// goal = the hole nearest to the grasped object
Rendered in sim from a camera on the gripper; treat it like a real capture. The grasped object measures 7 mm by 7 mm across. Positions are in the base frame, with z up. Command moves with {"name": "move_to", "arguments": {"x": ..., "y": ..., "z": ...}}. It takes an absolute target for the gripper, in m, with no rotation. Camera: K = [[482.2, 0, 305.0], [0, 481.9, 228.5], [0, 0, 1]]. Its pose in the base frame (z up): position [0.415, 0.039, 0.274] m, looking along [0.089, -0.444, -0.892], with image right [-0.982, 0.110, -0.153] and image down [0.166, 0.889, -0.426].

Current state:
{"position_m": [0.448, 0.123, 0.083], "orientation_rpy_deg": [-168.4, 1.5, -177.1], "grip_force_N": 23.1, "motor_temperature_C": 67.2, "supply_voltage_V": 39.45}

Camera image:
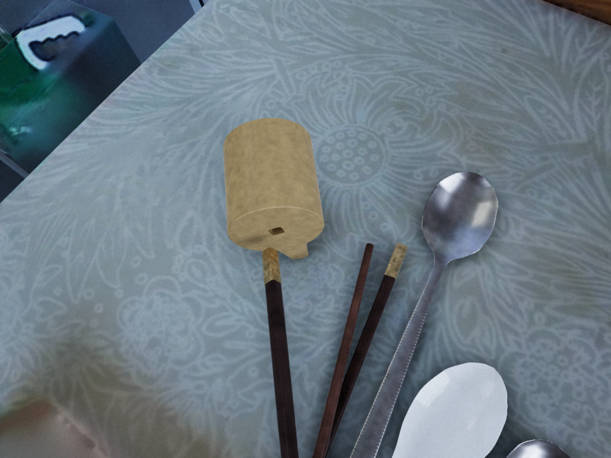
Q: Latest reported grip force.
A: 23.1 N
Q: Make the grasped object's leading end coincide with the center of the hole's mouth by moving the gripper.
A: {"name": "move_to", "arguments": {"x": 0.443, "y": 0.113, "z": 0.085}}
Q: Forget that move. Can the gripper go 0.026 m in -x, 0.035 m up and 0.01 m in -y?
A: {"name": "move_to", "arguments": {"x": 0.422, "y": 0.113, "z": 0.118}}
